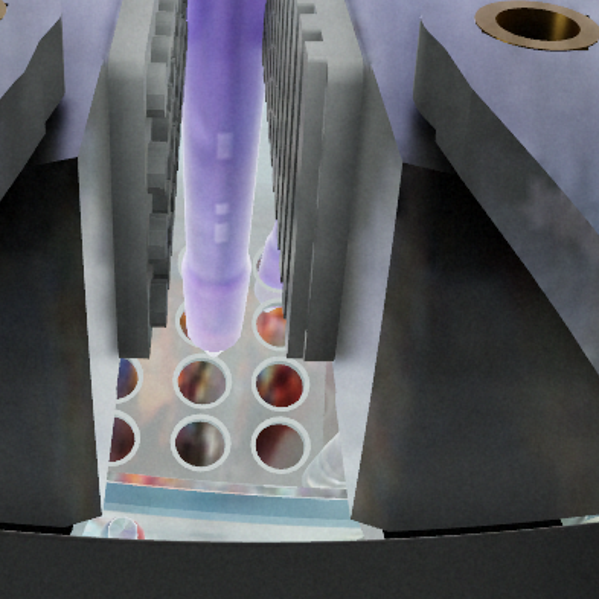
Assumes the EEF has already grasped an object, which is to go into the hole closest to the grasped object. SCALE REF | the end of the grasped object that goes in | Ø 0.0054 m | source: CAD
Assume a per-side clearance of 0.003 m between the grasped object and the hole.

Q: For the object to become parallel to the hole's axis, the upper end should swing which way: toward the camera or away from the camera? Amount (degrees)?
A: Toward, 1°
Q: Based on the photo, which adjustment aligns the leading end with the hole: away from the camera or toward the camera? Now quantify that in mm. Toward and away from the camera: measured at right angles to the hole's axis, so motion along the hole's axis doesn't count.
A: Away, 3.1 mm
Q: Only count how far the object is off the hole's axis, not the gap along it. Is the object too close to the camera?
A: Yes.
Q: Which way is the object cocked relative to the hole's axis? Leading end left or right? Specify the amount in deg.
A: Right, 4°
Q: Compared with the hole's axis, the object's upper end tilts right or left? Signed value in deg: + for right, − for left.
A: -4
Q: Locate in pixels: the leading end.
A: [213, 354]
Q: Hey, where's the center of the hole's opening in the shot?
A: [202, 380]
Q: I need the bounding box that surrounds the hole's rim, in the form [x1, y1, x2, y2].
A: [177, 357, 227, 404]
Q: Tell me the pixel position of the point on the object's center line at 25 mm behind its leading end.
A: [215, 308]
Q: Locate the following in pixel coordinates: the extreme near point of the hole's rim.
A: [196, 403]
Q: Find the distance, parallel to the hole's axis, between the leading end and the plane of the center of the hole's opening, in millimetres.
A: 32.4 mm
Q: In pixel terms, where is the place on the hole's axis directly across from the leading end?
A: [213, 339]
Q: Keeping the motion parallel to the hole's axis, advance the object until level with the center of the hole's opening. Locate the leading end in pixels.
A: [202, 394]
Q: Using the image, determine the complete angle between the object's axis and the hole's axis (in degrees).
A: 4°
